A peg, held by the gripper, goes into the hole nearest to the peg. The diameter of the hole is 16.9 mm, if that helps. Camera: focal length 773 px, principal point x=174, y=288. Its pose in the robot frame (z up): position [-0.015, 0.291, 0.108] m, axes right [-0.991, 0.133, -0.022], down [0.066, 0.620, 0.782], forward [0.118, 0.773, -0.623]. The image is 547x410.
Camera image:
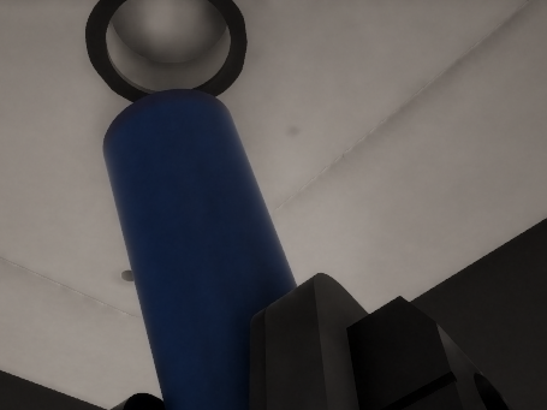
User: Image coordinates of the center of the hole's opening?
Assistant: x=168, y=45
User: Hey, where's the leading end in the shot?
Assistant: x=168, y=138
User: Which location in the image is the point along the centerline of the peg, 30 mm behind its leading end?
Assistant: x=232, y=349
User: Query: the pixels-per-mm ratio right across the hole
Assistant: 7.3
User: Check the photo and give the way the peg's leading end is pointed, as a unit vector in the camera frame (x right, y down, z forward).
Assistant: [-0.22, -0.80, 0.55]
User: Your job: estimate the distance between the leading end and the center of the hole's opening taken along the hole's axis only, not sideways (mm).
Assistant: 19.6 mm
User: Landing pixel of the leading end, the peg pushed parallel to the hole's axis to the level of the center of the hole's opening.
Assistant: x=172, y=44
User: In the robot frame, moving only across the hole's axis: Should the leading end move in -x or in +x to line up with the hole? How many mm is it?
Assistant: +x, 0.6 mm
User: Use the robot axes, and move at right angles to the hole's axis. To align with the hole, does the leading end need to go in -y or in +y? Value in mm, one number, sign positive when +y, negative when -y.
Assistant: 0.1
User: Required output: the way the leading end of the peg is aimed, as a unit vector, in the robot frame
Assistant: [0.23, -0.10, -0.97]
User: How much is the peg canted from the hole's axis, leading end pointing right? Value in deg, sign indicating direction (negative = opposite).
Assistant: -13.9
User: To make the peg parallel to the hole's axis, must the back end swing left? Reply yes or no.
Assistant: yes
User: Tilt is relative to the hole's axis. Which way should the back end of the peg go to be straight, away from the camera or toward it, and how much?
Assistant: Toward the camera, 3.4 degrees.
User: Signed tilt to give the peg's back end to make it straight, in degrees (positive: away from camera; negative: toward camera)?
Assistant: -3.4°
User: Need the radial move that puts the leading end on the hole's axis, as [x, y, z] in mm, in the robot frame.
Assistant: [0.6, 0.1, 0.0]
